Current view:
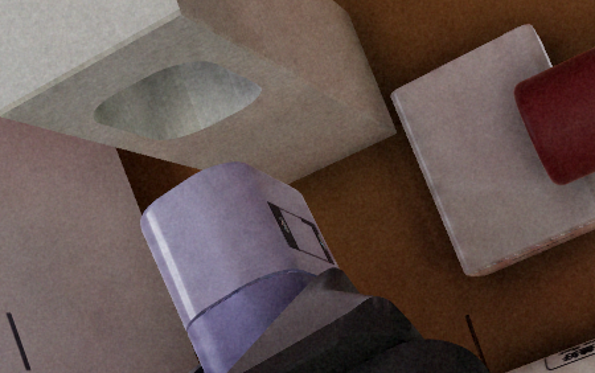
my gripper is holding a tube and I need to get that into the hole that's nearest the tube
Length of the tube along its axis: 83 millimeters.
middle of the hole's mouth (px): (181, 103)
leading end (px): (222, 207)
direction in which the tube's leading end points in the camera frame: [-0.38, -0.86, 0.33]
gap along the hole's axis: 20 mm
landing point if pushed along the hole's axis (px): (183, 102)
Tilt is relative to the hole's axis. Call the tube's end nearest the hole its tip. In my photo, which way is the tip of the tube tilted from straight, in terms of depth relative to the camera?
Away from the camera
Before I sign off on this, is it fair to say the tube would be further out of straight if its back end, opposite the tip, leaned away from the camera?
No
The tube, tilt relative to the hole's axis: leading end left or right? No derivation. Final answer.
left
